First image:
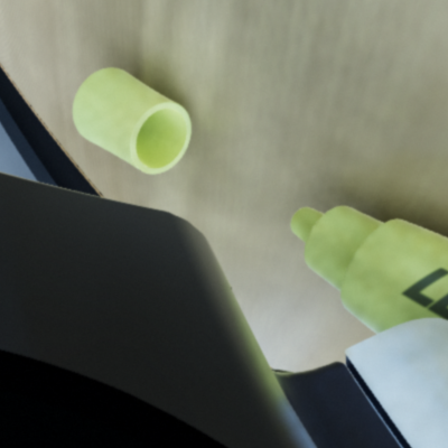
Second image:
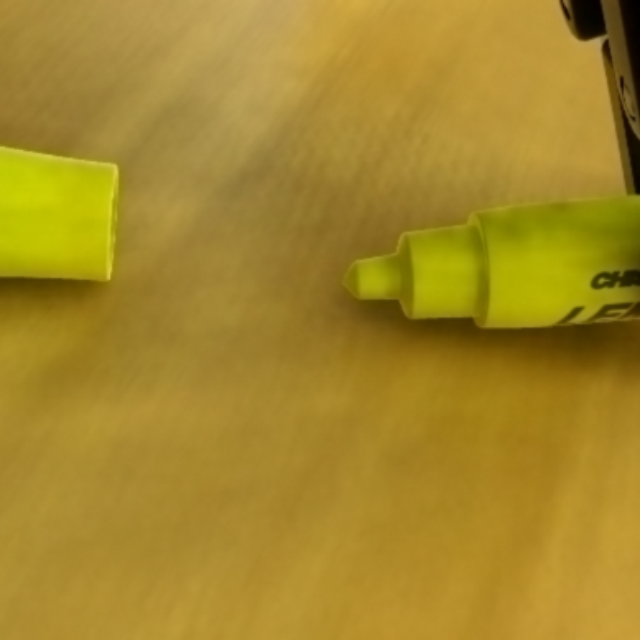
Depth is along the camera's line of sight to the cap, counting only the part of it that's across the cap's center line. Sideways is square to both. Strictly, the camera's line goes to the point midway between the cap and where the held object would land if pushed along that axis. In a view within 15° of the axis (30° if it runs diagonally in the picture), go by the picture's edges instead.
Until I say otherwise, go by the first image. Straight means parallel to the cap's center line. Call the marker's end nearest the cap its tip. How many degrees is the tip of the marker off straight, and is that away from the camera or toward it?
9°, away from the camera
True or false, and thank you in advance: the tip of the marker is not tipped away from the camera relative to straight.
False
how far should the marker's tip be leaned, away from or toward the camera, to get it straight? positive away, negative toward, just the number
-9°
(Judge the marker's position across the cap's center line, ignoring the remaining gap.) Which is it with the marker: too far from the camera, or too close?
Too far from the camera, 5 mm.
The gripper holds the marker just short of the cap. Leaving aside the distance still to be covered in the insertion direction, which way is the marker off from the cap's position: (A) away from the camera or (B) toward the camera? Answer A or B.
A
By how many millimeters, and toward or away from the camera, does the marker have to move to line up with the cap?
5 mm toward the camera.
